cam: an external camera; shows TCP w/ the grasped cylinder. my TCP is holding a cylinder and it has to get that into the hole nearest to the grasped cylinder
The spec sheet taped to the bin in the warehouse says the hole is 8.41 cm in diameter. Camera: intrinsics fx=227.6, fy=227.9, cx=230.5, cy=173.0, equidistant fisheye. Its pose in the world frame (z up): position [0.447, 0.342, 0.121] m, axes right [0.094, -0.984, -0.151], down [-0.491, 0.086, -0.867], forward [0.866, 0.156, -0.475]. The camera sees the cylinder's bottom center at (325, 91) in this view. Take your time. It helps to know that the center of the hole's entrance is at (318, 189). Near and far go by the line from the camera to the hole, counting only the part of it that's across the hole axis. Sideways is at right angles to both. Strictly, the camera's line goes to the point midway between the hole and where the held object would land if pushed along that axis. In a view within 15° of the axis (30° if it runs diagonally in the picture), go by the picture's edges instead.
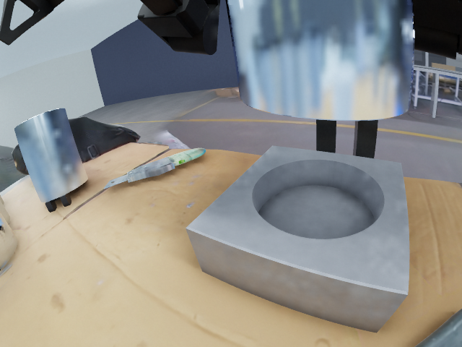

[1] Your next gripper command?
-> Swing the cylinder's tail end 3° away from the viewer, pivoting on its bottom. Move the cylinder 2.7 mm to the left and 6.0 mm away from the viewer. Then guide it straight in.
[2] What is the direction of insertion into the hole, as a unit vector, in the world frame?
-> [0.00, 0.00, -1.00]
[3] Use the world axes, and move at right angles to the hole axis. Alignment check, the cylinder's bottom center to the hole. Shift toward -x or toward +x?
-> +x
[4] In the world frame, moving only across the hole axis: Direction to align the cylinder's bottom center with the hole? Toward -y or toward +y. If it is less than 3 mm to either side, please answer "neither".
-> neither
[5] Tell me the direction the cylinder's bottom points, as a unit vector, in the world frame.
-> [0.07, 0.02, -1.00]
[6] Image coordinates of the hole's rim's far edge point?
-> (320, 159)
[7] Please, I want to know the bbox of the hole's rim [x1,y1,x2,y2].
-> [252, 159, 384, 239]
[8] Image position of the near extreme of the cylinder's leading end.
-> (326, 120)
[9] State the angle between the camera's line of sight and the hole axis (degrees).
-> 56
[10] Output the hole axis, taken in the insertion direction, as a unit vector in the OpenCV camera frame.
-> [0.15, 0.87, 0.47]
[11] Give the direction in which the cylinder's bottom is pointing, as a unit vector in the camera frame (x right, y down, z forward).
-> [0.14, 0.83, 0.53]
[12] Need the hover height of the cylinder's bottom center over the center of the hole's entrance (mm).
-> 61.0
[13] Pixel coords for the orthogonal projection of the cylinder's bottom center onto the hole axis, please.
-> (319, 89)
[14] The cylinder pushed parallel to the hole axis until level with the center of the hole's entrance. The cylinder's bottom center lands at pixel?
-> (322, 195)
